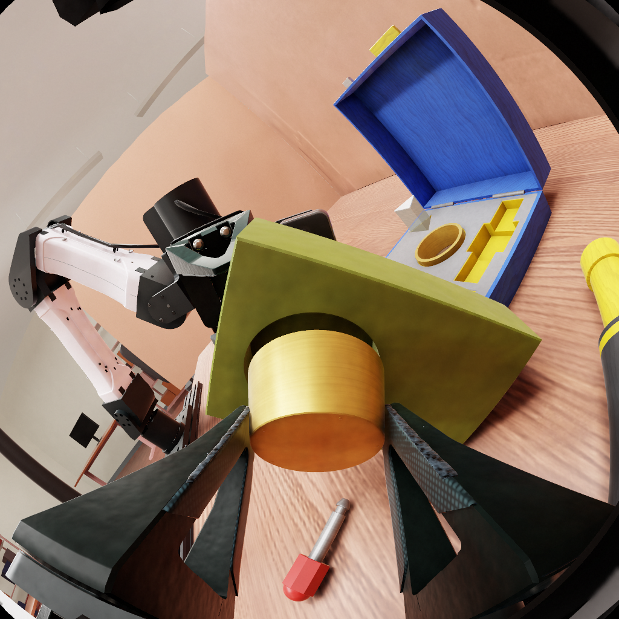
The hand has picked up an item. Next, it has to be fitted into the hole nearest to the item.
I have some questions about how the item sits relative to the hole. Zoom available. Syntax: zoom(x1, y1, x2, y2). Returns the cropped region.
zoom(180, 230, 440, 490)
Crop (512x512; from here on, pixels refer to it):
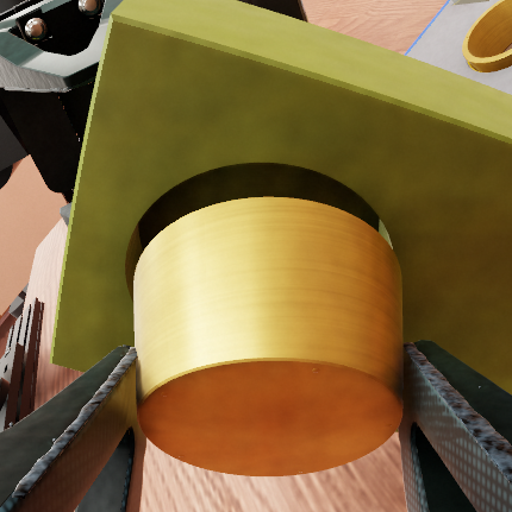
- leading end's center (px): (268, 296)
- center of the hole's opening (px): (260, 282)
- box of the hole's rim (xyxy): [126, 162, 393, 371]
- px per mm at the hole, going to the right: 4.9
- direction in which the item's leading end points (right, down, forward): [0.00, -0.60, 0.80]
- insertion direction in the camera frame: [-0.01, -0.46, 0.89]
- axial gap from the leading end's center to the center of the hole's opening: 8.6 mm
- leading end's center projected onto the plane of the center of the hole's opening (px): (267, 268)
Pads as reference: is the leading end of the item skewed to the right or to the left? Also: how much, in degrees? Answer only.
0 degrees
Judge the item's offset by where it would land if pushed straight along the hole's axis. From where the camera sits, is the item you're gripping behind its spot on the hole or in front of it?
In front
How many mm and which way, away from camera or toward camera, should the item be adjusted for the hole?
3.5 mm away from the camera.
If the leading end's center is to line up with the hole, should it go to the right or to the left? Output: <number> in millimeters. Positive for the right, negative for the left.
-1.5
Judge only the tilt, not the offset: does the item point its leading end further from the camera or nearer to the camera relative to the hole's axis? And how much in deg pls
nearer, 9 degrees
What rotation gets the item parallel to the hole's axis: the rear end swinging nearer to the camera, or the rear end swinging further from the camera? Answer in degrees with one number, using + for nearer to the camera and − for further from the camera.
9
